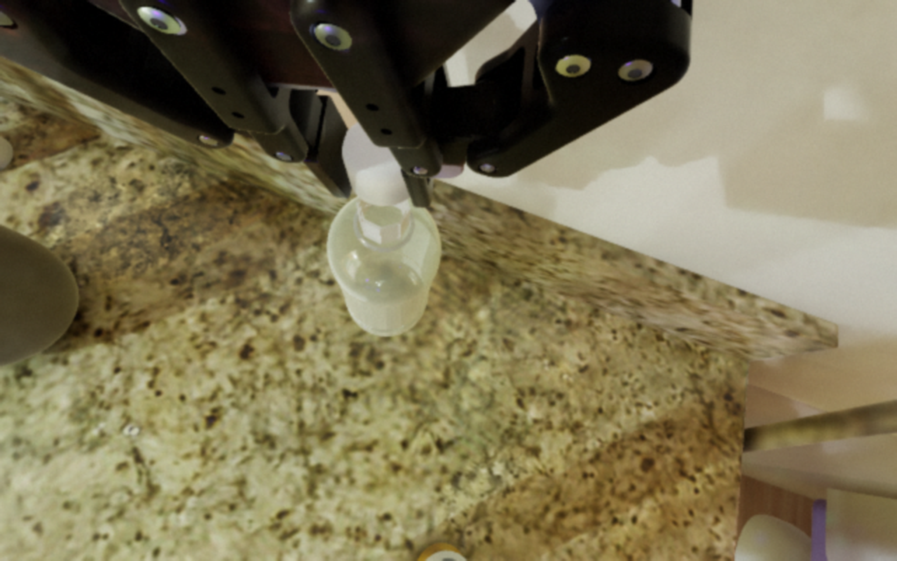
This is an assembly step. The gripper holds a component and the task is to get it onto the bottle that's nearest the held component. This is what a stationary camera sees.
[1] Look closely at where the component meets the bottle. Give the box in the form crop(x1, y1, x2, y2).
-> crop(320, 130, 470, 280)
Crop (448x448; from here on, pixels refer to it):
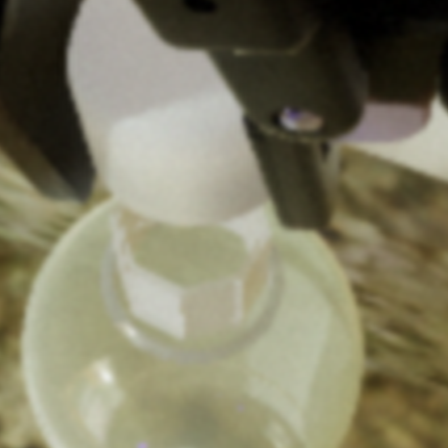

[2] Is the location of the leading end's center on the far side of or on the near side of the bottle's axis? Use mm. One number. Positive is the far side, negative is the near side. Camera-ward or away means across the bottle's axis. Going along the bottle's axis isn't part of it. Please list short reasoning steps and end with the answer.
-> Leading end at (197, 136), bottle at (190, 224)
Gap along the axis ≈ 13.7 mm
Pushed straight on, it lands at (199, 188)
Its miss has a component of 35.6 px to the far side
Scale that way ≈ 6.32 px/mm
Offset = 35.6 / 6.32 = 5.6 mm
Answer: 5.6

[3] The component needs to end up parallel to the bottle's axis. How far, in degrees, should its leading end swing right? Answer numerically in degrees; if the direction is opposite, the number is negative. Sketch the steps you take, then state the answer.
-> Leading end at (197, 136)
10 mm back along its center line: (187, 87)
If it were straight, that would be at (196, 93)
The difference has a component of 8.3 px left
At about 8.13 px/mm, that's 8.3 / 8.13 = 1.0 mm
Its top leans asin(1.0 / 10) = 6° that way, so its leading end points right
Answer: -6
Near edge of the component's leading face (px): (199, 227)
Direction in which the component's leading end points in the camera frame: [-0.02, 0.38, 0.93]
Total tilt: 8°
